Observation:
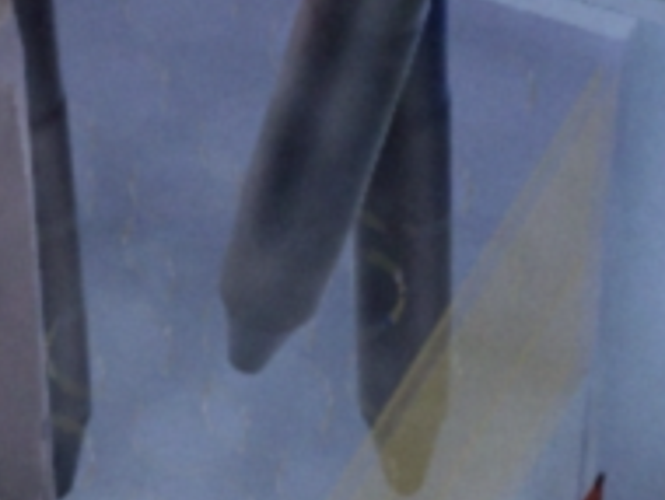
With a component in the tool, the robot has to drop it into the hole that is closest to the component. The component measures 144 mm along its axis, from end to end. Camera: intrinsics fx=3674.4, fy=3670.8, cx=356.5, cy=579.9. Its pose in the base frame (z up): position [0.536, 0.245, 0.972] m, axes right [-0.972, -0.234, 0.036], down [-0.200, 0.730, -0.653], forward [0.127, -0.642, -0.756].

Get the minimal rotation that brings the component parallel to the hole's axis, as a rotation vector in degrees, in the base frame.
[8, 12, 0]
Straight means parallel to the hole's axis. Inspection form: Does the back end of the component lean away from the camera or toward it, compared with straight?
The back end leans 10.9° toward the camera.
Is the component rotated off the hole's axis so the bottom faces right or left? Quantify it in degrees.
left, 9.8 deg
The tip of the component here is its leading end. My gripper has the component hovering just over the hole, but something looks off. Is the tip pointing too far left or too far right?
Too far left.
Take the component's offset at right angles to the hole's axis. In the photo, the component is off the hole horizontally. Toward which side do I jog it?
The right side
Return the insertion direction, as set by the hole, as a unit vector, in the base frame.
[0.00, 0.00, -1.00]
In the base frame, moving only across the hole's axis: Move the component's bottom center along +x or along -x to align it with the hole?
-x
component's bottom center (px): (245, 363)
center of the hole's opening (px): (268, 397)
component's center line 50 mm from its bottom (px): (349, 51)
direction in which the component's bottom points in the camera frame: [-0.21, 0.49, 0.85]
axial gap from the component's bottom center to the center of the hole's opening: 0.0040 m
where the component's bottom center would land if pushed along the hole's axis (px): (244, 391)
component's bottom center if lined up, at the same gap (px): (269, 369)
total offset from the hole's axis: 0.0025 m
